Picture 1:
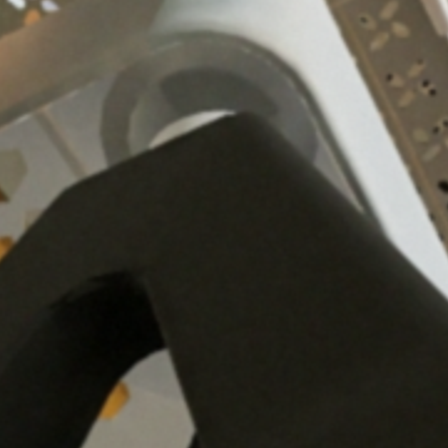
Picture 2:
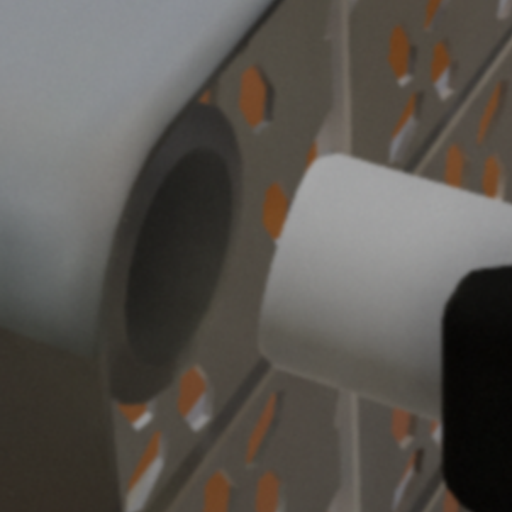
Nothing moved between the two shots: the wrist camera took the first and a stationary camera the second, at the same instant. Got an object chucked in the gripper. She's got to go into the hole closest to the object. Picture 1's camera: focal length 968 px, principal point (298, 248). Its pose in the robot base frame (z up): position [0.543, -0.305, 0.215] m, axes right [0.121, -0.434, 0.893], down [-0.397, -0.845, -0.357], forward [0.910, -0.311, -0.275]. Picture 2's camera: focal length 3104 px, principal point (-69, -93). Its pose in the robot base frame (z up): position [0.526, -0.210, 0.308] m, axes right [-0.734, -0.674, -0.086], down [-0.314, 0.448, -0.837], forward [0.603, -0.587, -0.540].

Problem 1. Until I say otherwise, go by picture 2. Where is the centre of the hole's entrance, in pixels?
(178, 256)
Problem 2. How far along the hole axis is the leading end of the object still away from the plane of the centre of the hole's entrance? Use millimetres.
7.6 mm
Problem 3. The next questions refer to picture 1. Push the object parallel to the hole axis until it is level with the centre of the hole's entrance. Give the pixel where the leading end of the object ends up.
(237, 128)
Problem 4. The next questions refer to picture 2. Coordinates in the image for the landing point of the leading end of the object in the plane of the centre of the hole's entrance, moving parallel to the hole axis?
(174, 219)
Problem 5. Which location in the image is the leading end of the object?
(290, 254)
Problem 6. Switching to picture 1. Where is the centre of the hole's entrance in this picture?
(208, 143)
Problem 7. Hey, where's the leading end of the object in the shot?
(229, 172)
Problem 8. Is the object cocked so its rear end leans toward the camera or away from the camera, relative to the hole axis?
Away
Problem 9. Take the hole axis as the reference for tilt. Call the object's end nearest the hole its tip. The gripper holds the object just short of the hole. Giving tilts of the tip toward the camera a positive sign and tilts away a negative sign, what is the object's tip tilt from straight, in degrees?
+11.9°
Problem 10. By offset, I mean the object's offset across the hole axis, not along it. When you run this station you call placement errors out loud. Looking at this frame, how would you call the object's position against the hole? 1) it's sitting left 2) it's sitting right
2
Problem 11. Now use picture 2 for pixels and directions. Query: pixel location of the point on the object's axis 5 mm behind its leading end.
(373, 280)
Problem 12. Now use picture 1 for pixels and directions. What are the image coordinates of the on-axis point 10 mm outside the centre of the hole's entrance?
(193, 203)
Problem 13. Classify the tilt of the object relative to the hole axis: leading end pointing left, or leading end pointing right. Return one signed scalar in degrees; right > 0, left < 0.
1.2
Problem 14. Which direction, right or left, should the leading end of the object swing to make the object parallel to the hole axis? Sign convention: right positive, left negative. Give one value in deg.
-1.2
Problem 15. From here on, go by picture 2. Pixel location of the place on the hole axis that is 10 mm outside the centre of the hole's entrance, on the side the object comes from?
(330, 303)
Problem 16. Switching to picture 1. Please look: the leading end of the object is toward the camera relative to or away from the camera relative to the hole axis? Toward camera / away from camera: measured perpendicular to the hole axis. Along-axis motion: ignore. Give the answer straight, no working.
Toward
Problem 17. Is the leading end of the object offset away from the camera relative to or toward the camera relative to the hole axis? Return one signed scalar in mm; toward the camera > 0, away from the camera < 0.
2.0
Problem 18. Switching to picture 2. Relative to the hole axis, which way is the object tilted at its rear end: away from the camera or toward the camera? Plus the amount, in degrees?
Away, 11.9 degrees
